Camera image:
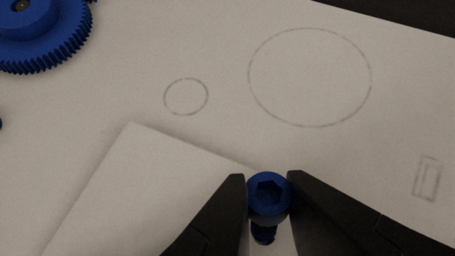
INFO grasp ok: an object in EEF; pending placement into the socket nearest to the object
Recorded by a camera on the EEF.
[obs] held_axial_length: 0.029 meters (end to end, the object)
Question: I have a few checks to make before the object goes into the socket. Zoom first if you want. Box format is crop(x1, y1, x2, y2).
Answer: crop(220, 156, 320, 256)
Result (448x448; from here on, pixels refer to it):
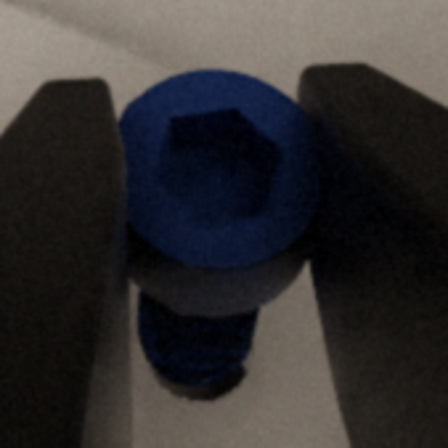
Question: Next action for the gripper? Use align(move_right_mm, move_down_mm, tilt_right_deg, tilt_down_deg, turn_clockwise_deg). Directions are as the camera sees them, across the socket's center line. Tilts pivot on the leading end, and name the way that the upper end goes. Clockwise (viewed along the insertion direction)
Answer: align(0.6, -4.3, -3, 5, 0)
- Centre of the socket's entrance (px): (198, 346)
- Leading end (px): (194, 330)
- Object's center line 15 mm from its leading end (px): (205, 251)
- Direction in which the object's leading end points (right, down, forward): [0.03, 0.56, 0.83]
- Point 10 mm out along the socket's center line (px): (199, 315)
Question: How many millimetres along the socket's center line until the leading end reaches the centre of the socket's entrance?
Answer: Unclear from nearly end-on: about 16 to 33 mm. A side view would settle it.
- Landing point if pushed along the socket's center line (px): (193, 397)
